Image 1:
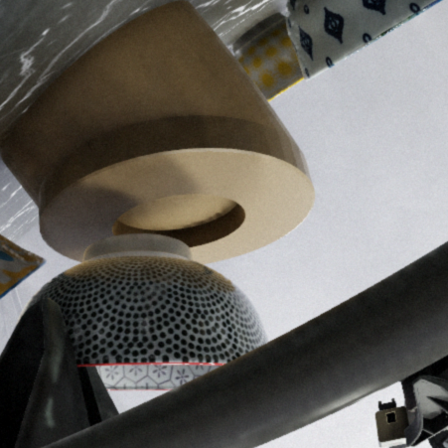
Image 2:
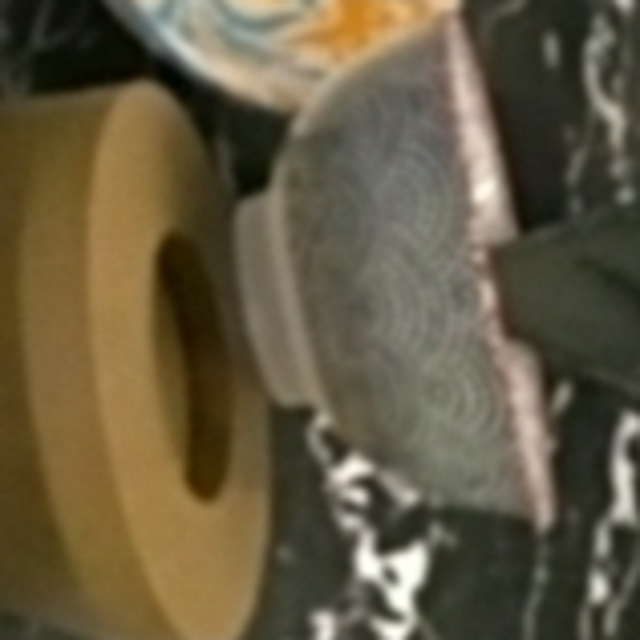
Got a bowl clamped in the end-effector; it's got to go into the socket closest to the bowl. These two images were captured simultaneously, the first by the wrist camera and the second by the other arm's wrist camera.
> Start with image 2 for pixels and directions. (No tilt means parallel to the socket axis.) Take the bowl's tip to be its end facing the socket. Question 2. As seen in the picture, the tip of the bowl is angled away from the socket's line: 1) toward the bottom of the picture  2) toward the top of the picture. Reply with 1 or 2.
1

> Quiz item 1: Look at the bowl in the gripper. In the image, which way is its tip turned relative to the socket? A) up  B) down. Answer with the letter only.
B

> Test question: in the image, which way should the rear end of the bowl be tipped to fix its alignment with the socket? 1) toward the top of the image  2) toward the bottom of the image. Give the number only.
2

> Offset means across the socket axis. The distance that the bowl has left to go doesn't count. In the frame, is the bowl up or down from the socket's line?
It's up from the line in the frame.

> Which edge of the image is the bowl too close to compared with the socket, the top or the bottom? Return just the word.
top

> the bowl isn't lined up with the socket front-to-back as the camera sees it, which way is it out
back, away from the camera

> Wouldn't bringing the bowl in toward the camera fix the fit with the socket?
Yes

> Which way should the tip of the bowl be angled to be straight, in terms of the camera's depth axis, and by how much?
Away from the camera, 3.0°

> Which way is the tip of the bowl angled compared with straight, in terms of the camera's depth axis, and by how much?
Toward the camera, 3.0°

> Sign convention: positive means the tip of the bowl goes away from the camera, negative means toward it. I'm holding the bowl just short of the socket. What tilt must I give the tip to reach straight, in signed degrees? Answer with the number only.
3.0
